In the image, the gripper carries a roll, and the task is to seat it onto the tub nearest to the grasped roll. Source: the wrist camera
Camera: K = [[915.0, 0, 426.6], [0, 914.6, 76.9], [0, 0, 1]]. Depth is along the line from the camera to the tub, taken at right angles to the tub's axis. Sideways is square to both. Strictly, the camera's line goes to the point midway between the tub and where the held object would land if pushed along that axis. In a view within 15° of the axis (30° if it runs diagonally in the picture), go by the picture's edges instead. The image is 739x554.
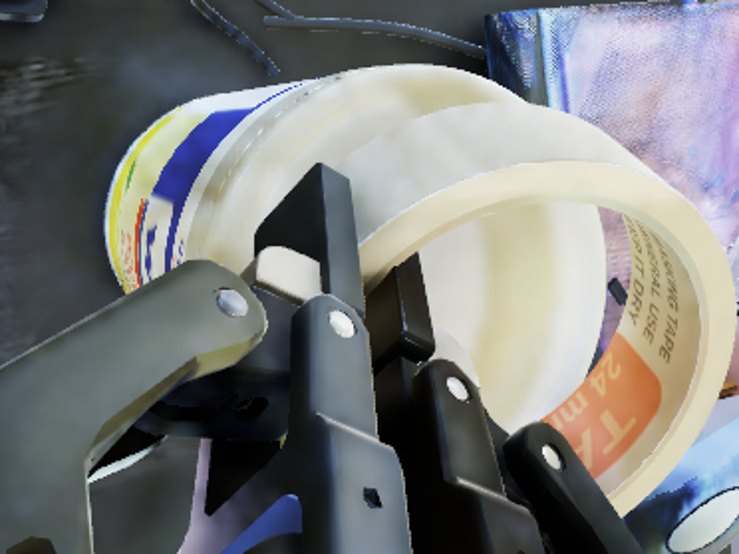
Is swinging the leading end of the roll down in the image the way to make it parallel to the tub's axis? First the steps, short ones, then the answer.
Leading end at (469, 306)
20 mm back along its center line: (502, 361)
If it were straight, that would be at (515, 323)
The difference has a component of 40.0 px down in the image
At about 5.13 px/mm, that's 40.0 / 5.13 = 7.8 mm
Its rear end leans asin(7.8 / 20) = 23° that way, so its leading end points up in the image
Final answer: Yes
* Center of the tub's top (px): (428, 286)
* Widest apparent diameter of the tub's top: 453 px
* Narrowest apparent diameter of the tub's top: 396 px
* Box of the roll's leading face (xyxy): [249, 101, 663, 486]
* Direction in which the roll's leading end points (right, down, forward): [-0.29, -0.32, 0.90]
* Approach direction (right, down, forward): [-0.43, 0.06, 0.90]
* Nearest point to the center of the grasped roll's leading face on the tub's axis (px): (468, 300)
